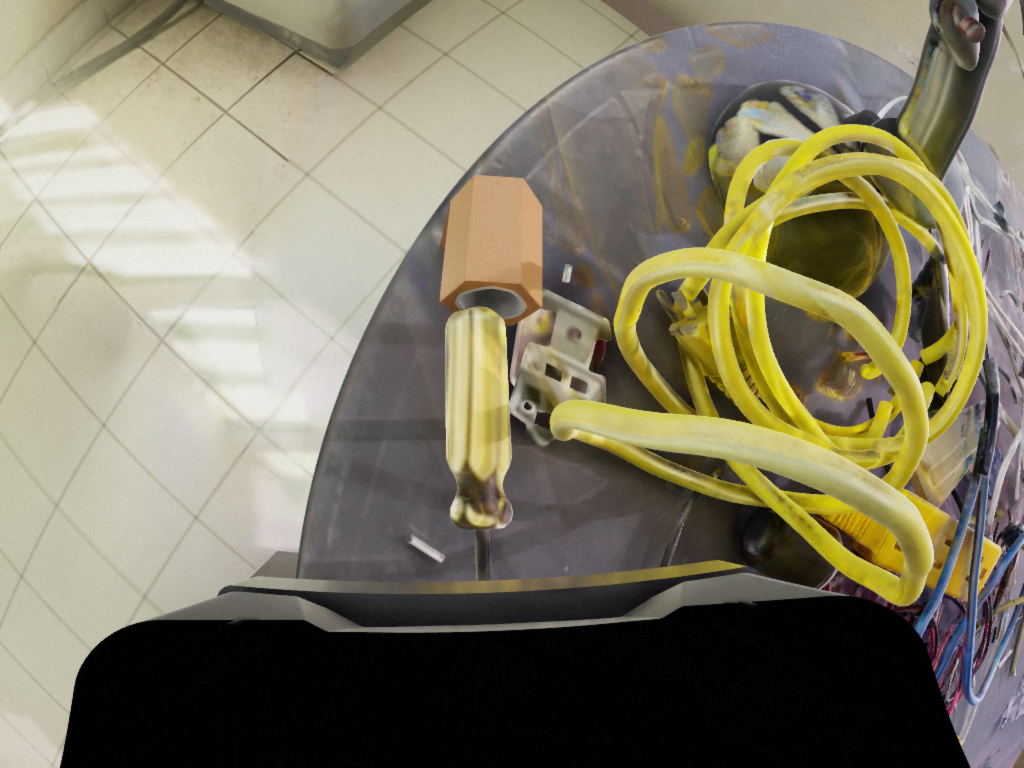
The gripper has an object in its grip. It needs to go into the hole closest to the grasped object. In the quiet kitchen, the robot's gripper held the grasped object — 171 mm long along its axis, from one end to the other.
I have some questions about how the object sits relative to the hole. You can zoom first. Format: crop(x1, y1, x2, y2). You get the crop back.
crop(340, 260, 620, 540)
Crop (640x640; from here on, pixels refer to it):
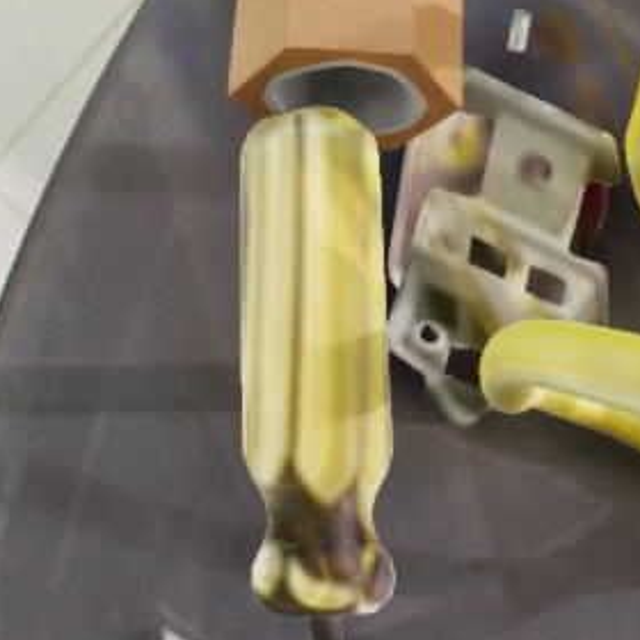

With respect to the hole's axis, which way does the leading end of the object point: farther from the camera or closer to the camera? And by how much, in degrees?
closer, 1.3°

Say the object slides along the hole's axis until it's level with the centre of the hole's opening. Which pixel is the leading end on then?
(310, 100)

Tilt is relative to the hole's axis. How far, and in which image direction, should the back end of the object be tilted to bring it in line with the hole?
4.4° to the left

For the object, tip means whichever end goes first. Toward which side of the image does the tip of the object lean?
Left

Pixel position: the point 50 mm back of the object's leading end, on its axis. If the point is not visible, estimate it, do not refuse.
(319, 492)

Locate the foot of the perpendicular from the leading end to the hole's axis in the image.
(344, 121)

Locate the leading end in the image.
(308, 119)

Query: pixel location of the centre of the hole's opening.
(345, 102)

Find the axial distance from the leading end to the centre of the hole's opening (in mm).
3.0 mm

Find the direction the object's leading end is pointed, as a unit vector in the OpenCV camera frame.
[-0.05, -0.95, 0.32]
